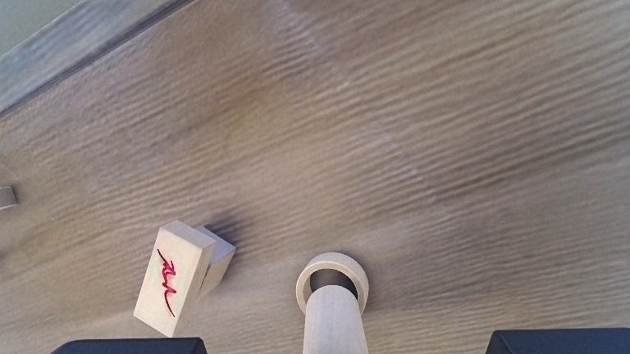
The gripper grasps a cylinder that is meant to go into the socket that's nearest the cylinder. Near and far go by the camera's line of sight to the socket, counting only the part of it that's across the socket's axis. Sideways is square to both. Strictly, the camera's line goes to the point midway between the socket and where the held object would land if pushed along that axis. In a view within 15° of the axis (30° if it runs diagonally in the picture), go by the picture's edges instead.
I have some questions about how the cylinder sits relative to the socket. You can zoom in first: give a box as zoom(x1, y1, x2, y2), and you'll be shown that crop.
zoom(260, 204, 410, 354)
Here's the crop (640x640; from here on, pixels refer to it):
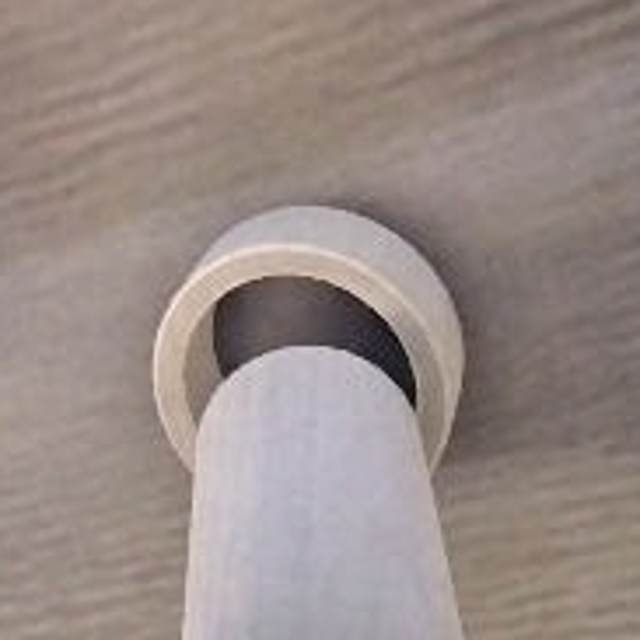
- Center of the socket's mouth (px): [296, 391]
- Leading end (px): [308, 450]
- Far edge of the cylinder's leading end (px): [268, 546]
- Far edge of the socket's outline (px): [252, 490]
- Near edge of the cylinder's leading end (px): [350, 352]
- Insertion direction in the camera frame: [0.26, -0.14, 0.95]
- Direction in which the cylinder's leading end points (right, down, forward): [0.02, -0.16, 0.99]
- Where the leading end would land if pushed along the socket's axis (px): [317, 431]
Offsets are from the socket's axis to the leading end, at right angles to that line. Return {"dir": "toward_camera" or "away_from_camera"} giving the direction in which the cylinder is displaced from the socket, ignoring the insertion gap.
{"dir": "away_from_camera"}
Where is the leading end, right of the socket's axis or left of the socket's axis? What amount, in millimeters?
4.7 mm right
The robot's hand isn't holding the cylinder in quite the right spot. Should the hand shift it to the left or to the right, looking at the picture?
It should shift it to the left.
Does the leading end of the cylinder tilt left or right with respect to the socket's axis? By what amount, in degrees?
13.4 degrees left
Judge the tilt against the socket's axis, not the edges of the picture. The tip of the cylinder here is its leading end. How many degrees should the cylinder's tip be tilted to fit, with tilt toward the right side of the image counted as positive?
13.4°
